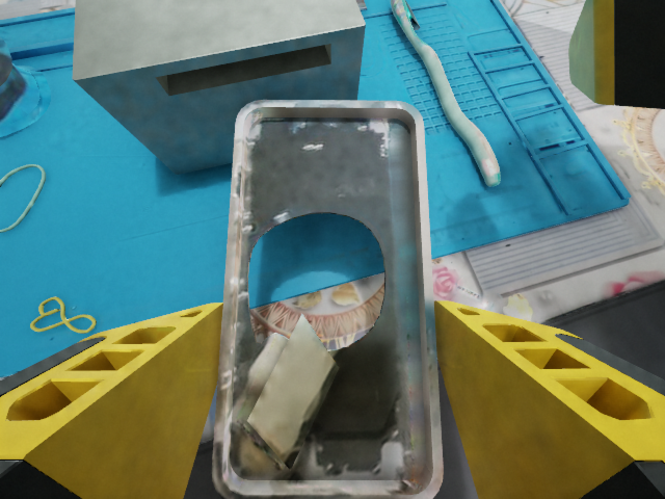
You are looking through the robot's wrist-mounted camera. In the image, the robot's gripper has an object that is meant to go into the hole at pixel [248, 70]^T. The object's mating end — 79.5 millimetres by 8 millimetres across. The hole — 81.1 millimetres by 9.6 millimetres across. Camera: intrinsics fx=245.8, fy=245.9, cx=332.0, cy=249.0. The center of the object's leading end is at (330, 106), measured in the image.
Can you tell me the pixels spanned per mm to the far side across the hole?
2.2
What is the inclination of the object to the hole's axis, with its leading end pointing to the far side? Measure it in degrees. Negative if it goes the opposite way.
-7
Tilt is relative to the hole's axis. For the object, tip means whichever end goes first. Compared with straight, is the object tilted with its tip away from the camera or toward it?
It's tilted with its tip toward the camera.
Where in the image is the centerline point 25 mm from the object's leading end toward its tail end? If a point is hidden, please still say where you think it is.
(329, 159)
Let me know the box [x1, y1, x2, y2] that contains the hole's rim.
[155, 43, 331, 96]
